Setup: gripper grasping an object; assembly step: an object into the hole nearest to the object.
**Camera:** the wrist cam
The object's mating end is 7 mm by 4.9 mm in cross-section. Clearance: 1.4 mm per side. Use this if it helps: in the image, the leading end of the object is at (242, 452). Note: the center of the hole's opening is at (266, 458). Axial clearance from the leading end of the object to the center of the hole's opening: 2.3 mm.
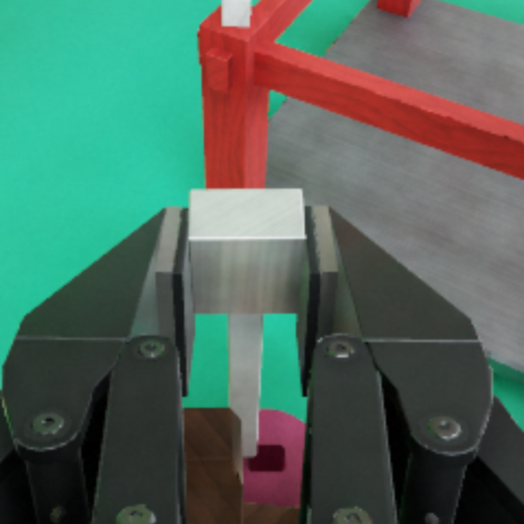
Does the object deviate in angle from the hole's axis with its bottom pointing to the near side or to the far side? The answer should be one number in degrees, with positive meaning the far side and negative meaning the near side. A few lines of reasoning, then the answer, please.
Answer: If it were straight, the object would be seen about 26° from end-on
It's seen about 28° from end-on
Its tail end leans 28 - 26 = 2° to the far side, so its bottom points to the near side
So: -2
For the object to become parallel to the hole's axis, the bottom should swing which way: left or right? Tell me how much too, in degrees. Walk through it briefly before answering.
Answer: Bottom at (242, 452)
50 mm back along its center line: (244, 336)
If it were straight, that would be at (246, 342)
The difference has a component of 2.2 px left
At about 4.85 px/mm, that's 2.2 / 4.85 = 0.5 mm
Its tail end leans asin(0.5 / 50) = 1° that way, so its bottom points right
So: 1° left
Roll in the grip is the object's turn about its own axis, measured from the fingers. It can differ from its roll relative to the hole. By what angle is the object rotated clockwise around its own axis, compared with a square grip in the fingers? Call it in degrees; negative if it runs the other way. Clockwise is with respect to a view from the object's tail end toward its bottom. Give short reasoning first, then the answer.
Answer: Across its bottom, its midline runs from (229, 453) to (256, 452)
Square in the fingers, that would run from (229, 452) to (256, 453)
So it's rolled about 2° counterclockwise
So: -2
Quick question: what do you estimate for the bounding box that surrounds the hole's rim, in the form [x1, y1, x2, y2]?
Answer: [246, 444, 286, 472]
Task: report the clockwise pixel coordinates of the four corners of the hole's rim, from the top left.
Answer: (246, 444), (284, 444), (286, 471), (247, 472)
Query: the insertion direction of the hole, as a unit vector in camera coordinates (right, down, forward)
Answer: [0.01, 0.61, 0.79]
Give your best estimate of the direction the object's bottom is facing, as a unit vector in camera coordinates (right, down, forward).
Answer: [0.01, 0.64, 0.77]
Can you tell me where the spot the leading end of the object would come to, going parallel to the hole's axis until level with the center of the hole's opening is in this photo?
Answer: (242, 456)
